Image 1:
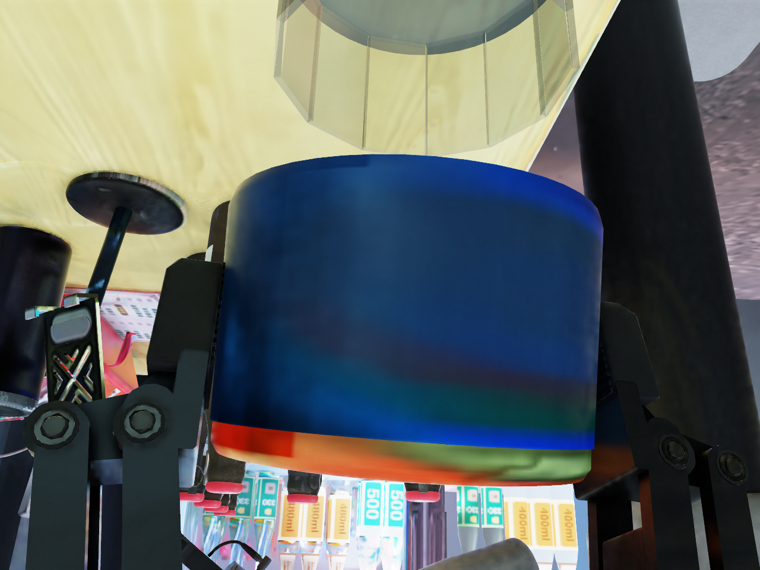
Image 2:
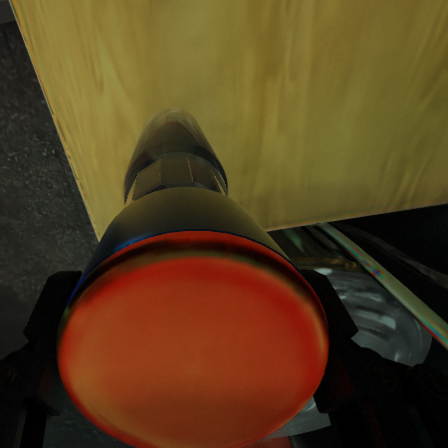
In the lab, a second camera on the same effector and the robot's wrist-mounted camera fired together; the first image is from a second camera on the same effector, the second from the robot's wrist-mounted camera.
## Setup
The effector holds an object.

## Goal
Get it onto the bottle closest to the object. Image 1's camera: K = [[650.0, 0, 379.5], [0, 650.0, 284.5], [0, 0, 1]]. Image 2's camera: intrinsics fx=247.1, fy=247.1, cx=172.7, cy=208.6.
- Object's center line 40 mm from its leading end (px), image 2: [193, 365]
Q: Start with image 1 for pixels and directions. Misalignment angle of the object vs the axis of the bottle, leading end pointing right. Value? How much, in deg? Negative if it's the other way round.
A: 3
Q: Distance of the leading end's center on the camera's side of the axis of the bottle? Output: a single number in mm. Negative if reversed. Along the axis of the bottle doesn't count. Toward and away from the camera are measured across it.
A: -4.3
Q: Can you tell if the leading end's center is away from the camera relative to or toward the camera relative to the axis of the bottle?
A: Away
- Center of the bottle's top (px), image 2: [178, 233]
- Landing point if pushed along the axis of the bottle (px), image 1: [414, 88]
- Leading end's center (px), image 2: [183, 268]
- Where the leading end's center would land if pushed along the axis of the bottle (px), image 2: [179, 225]
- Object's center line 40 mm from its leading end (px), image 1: [397, 456]
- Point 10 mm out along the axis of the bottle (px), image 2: [179, 246]
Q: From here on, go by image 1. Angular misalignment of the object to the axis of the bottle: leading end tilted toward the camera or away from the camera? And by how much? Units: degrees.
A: Toward, 12°
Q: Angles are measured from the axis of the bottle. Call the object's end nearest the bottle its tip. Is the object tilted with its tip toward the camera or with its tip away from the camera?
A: It's tilted 12° with its tip toward the camera.
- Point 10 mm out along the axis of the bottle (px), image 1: [423, 117]
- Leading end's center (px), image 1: [413, 222]
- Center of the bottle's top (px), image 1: [423, 73]
